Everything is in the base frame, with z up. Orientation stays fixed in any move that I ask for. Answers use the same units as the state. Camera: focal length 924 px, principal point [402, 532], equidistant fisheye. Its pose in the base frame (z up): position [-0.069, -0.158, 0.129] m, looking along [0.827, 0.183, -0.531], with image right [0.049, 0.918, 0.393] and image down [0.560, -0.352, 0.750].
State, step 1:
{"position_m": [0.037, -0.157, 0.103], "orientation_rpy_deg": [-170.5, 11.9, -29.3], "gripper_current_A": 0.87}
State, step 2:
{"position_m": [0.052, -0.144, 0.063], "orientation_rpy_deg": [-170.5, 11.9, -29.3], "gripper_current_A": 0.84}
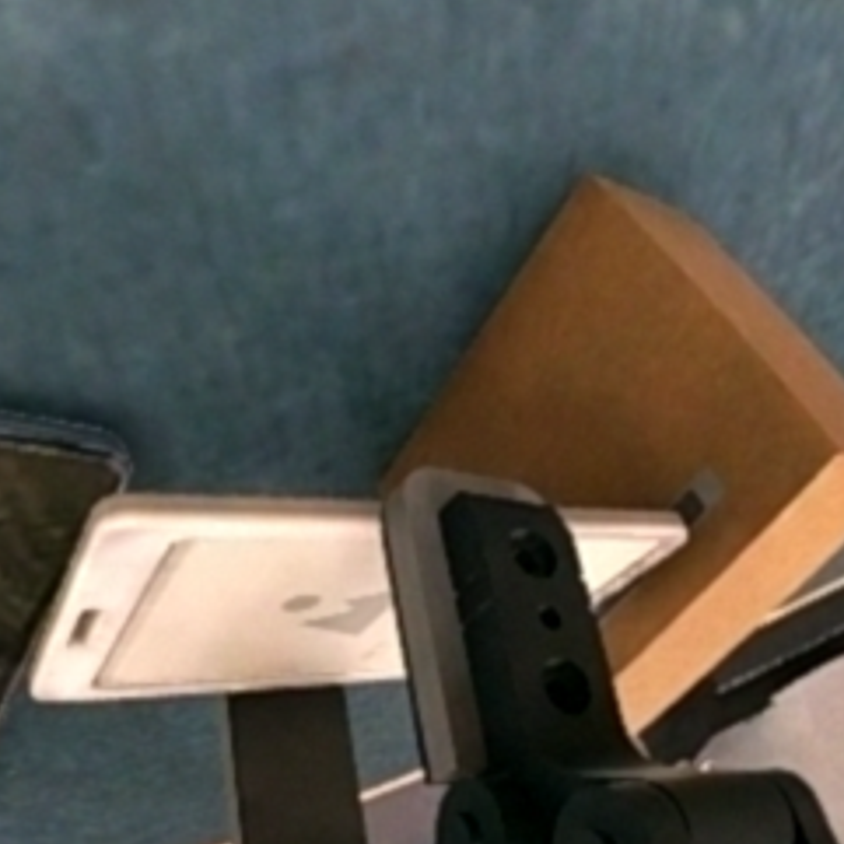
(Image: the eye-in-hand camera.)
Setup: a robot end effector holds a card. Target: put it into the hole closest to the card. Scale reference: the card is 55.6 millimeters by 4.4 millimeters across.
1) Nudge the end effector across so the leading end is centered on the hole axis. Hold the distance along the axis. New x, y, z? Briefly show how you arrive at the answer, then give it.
Now at [0.052, -0.144, 0.063]
Move by [0.000, 0.000, 0.001]
x: 0.052 + 0.000 = 0.052
y: -0.144 + 0.000 = -0.144
z: 0.063 + 0.001 = 0.064
=> [0.052, -0.144, 0.064]
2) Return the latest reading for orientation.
[-170.5, 11.9, -29.3]
